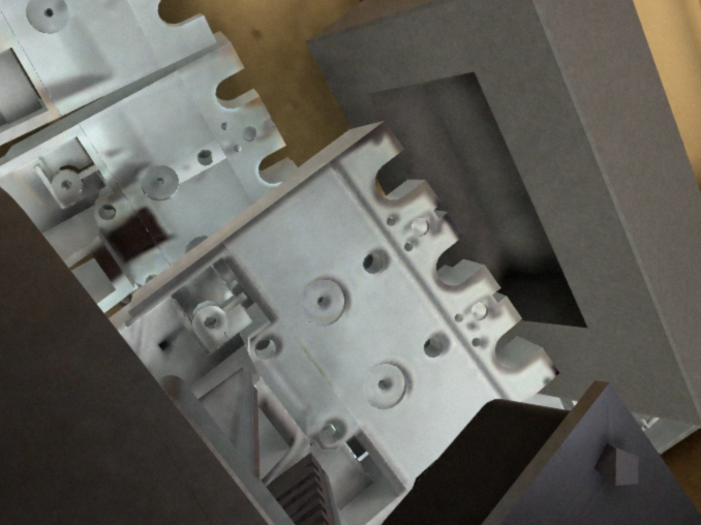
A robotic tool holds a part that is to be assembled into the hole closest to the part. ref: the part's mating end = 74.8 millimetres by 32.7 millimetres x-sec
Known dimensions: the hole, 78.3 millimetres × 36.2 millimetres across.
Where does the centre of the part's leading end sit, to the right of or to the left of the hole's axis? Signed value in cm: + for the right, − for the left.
0.0
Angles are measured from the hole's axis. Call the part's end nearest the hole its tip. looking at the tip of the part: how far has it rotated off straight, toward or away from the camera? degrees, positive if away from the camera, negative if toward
-23°
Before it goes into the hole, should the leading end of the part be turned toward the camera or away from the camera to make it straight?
away
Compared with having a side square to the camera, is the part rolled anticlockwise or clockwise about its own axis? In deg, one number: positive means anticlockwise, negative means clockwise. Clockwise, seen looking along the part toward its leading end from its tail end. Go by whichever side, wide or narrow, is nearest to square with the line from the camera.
-18
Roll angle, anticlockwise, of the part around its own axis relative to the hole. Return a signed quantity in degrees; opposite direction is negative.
+14
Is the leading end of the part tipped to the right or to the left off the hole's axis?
right
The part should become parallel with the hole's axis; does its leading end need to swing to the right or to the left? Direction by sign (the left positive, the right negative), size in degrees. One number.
+10
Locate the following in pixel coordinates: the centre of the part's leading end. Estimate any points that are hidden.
(448, 243)
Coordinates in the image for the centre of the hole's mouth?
(476, 210)
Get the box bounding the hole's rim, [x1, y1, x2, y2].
[367, 71, 588, 328]
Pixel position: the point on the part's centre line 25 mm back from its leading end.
(372, 303)
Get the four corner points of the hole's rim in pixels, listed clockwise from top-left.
(367, 93), (474, 71), (588, 328), (478, 315)
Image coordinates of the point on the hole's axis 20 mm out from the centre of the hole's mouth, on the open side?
(437, 255)
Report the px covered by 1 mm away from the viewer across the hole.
2.4
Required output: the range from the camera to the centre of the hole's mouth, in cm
20.1 cm
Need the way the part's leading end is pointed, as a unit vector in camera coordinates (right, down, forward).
[0.79, -0.59, 0.16]
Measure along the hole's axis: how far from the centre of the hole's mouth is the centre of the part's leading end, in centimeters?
1.5 cm
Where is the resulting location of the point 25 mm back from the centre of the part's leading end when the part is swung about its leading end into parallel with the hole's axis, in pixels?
(393, 306)
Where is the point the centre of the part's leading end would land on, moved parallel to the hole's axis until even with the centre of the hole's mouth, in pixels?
(477, 209)
